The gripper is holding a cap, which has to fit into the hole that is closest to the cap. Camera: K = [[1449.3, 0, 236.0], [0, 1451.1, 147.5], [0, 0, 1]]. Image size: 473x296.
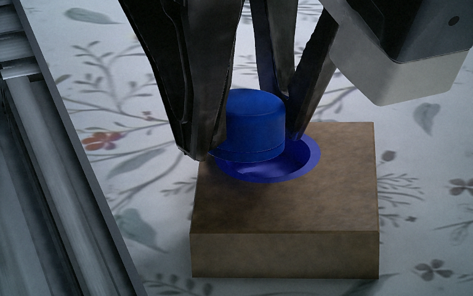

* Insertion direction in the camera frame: [0.04, 0.85, 0.53]

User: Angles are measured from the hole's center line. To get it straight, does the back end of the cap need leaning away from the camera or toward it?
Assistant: Toward the camera
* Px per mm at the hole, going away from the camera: 1.4

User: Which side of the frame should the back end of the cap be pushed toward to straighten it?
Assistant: Left

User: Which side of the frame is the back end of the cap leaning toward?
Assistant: Right
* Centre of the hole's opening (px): (267, 154)
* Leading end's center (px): (243, 145)
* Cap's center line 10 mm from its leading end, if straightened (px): (242, 122)
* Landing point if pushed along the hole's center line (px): (244, 157)
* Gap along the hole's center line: 5.1 mm
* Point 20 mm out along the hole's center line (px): (265, 107)

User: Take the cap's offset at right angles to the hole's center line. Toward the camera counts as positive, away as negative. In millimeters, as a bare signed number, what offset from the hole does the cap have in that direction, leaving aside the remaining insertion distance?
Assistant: 1.6

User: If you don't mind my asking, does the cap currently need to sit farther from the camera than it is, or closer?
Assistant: farther
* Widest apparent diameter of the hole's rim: 86 px
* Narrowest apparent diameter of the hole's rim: 46 px
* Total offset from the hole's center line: 8.9 mm
